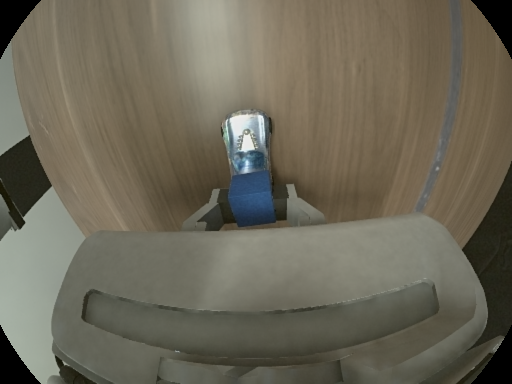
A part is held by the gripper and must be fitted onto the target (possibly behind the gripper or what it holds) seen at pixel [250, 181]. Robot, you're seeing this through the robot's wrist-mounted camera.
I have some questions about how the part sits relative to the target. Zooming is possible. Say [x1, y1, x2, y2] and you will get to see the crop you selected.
[190, 140, 290, 240]
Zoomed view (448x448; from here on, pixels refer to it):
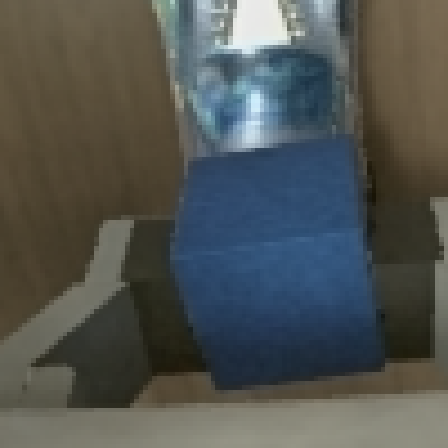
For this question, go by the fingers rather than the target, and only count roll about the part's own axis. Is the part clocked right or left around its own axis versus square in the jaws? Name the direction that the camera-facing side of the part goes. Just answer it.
Left
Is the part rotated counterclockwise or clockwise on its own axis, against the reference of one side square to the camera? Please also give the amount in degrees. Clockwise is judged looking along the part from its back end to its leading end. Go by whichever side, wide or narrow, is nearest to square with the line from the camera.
12° counterclockwise
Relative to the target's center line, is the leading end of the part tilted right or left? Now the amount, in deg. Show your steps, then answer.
Leading end at (285, 212)
20 mm back along its center line: (283, 296)
If it were straight, that would be at (284, 295)
The difference has a component of 1.2 px left
At about 7.29 px/mm, that's 1.2 / 7.29 = 0.2 mm
Its back end leans asin(0.2 / 20) = 1° that way, so its leading end points right
=> 1° right
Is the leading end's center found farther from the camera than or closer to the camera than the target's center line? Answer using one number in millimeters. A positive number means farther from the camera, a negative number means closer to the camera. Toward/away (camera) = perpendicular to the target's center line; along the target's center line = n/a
+4.1
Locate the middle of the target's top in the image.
(272, 183)
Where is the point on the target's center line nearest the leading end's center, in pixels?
(271, 190)
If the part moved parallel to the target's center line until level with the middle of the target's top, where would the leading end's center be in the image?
(285, 205)
